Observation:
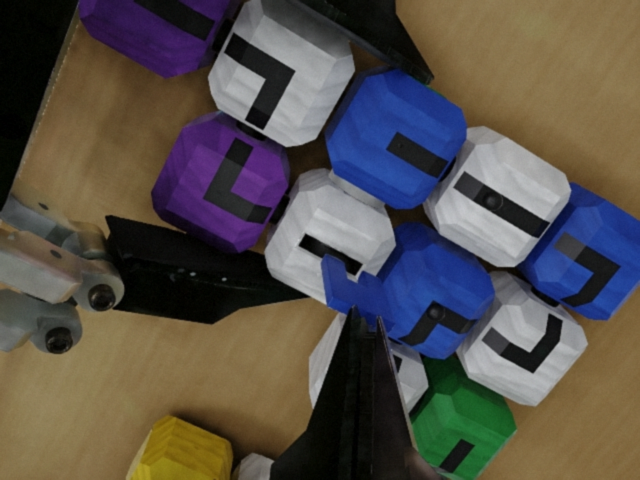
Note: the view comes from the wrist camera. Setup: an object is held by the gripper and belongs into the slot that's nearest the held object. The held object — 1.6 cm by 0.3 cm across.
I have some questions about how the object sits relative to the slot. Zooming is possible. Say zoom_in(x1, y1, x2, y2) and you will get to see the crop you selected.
zoom_in(270, 200, 440, 370)
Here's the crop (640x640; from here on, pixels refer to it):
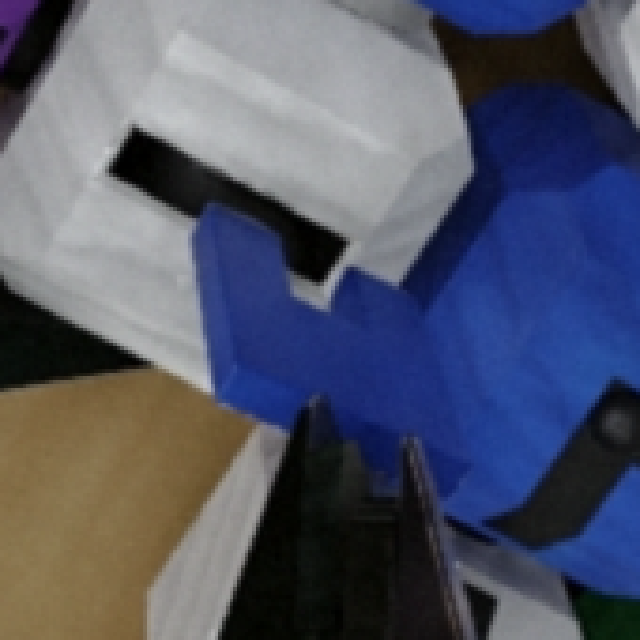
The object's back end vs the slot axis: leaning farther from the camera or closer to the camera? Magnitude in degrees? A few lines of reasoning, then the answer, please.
Leading end at (299, 249)
20 mm back along its center line: (340, 413)
If it were straight, that would be at (325, 382)
The difference has a component of 33.2 px farther from the camera
At about 15.43 px/mm, that's 33.2 / 15.43 = 2.2 mm
Its back end leans asin(2.2 / 20) = 6° that way, so its leading end points closer to the camera
Answer: Farther, 6°
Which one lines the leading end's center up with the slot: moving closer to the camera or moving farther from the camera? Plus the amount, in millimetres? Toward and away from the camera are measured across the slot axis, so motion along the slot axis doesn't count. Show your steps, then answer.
Leading end at (299, 249), slot at (228, 209)
Gap along the axis ≈ 1.1 mm
Pushed straight in, it lands at (298, 242)
Its miss has a component of 43.4 px farther from the camera
Scale that way ≈ 13.8 px/mm
Offset = 43.4 / 13.8 = 3.1 mm
Answer: Closer, 3.1 mm
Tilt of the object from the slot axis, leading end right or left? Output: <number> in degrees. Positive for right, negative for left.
-2
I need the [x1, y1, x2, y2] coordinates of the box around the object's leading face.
[193, 191, 403, 304]
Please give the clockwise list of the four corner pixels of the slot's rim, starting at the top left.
(134, 127), (351, 243), (321, 289), (105, 175)
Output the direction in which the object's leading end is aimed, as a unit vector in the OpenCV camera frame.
[-0.07, -0.44, 0.90]
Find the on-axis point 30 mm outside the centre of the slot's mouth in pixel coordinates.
(254, 416)
